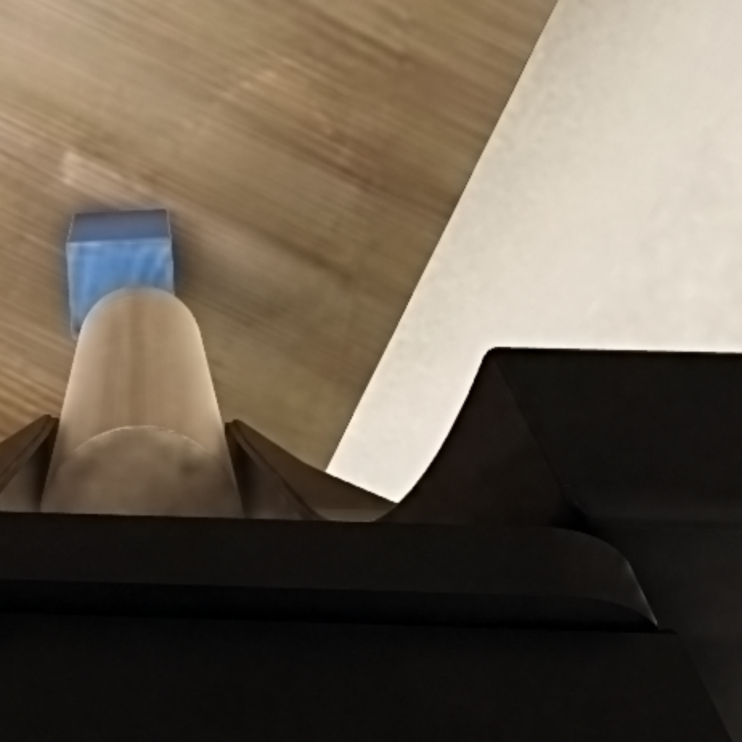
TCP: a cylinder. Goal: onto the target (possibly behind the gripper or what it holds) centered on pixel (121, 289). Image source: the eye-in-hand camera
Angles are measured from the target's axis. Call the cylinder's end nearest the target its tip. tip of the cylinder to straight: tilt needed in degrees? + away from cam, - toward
-7°
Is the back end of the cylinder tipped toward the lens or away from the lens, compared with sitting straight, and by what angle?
Toward the lens, 7°
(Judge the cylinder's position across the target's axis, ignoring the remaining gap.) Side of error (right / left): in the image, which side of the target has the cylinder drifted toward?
Right
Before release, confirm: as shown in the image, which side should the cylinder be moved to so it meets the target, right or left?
Left
